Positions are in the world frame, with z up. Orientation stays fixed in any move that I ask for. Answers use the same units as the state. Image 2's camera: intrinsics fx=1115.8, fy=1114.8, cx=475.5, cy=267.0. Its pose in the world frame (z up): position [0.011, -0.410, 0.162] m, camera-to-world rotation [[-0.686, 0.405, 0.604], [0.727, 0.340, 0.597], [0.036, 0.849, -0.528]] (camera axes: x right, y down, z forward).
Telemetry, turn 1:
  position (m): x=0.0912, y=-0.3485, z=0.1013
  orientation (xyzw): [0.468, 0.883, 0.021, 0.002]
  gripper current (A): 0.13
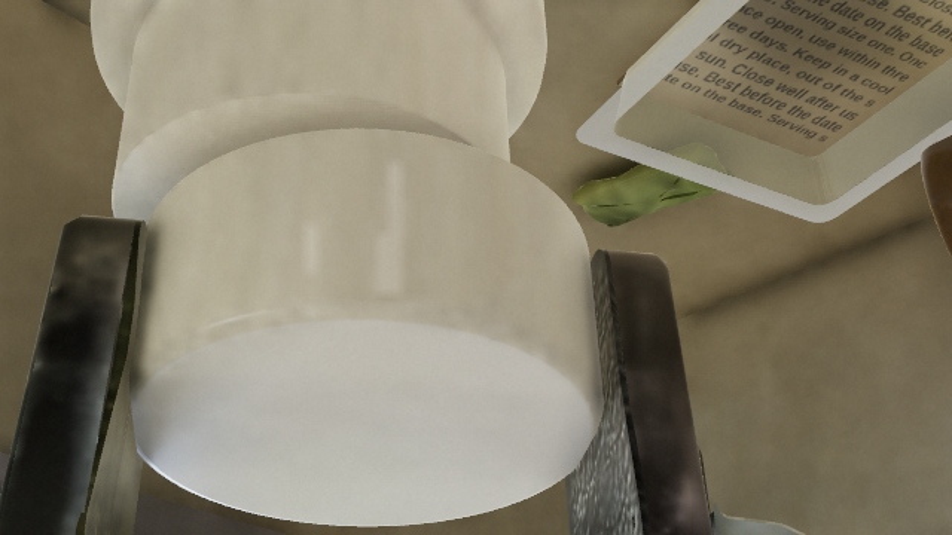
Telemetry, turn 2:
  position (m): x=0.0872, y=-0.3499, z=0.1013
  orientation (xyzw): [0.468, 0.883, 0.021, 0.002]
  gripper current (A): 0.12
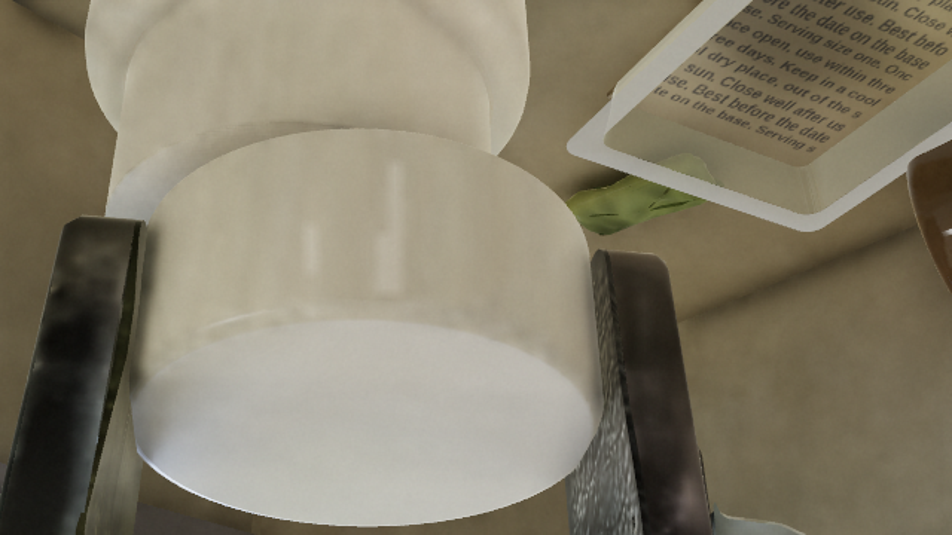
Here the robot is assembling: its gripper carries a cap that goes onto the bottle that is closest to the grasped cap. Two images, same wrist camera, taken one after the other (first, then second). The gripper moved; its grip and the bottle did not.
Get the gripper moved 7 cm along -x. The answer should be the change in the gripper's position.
x=-0.0700, y=0.0000, z=0.0000
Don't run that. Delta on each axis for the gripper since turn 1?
x=-0.0040, y=-0.0014, z=0.0000
